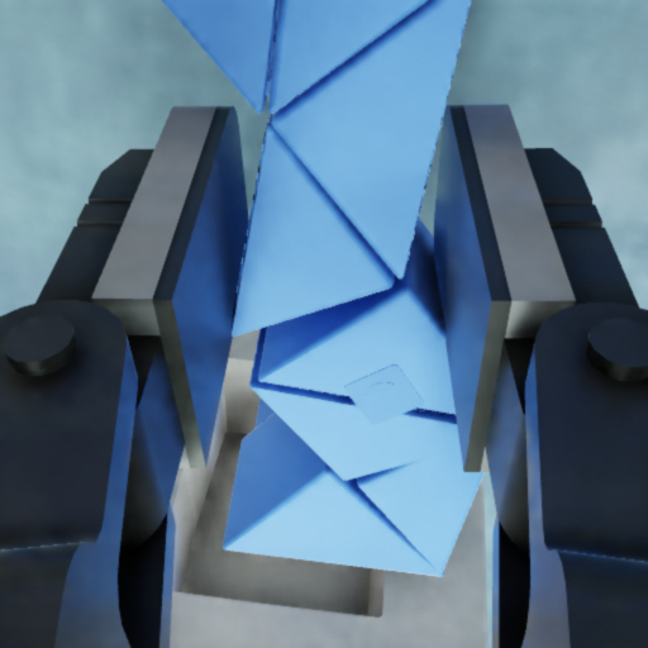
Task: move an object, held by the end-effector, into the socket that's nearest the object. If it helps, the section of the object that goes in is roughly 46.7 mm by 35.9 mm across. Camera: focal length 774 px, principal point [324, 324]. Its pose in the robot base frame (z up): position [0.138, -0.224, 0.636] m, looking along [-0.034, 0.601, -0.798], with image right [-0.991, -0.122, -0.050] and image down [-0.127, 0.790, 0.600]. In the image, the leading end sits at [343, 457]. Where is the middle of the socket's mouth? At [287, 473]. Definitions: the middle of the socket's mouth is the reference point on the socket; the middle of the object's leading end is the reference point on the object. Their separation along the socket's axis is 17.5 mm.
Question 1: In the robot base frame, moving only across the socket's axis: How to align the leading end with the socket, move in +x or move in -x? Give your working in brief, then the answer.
Move right ≈ -10.0 mm, along [-1.00, -0.04, 0.02]
Move away from the camera ≈ 4.9 mm, along [-0.01, -0.25, -0.97]
x: -10.0 × -1.0 + 4.9 × -0.01 = 10.0 mm
Final answer: +x

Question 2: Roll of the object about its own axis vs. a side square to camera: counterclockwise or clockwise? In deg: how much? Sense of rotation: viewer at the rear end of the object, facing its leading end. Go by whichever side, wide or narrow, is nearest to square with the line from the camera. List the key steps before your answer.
Across its leading end, its midline runs from [250, 447] to [436, 467]
Square to the camera, that would run from [252, 440] to [436, 474]
So it's rolled about 6° counterclockwise
Final answer: Counterclockwise, 6°

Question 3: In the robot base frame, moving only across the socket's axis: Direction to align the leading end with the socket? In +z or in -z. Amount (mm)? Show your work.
Move right ≈ -10.0 mm, along [-1.00, -0.04, 0.02]
Move away from the camera ≈ 4.9 mm, along [-0.01, -0.25, -0.97]
z: -10.0 × 0.02 + 4.9 × -0.97 = -5.0 mm
Final answer: -z, 5.0 mm

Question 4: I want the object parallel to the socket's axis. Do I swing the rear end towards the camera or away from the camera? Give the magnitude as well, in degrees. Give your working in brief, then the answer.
If it were straight, the object would be seen about 29° from end-on
It's seen about 44° from end-on
Its rear end leans 44 - 29 = 15° away from the camera, so its leading end points towards the camera
Final answer: Towards, 15°

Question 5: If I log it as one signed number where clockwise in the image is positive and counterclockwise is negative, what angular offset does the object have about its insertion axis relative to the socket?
-2°

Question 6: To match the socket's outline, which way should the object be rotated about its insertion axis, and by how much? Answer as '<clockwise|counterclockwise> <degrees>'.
clockwise 2

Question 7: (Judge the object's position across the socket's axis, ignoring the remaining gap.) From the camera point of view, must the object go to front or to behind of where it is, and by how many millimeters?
To behind, 4.9 mm

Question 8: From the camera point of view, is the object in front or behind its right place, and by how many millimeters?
In front, 4.9 mm

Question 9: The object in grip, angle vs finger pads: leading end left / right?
Left

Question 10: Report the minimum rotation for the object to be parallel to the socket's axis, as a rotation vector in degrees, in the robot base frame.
[-15, 0, 2]

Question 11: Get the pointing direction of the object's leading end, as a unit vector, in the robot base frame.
[-0.01, 1.00, 0.02]
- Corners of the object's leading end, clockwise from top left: [264, 362], [427, 380], [447, 581], [231, 559]
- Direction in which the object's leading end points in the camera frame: [-0.11, 0.80, 0.59]
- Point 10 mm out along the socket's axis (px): [288, 447]
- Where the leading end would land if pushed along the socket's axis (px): [336, 501]
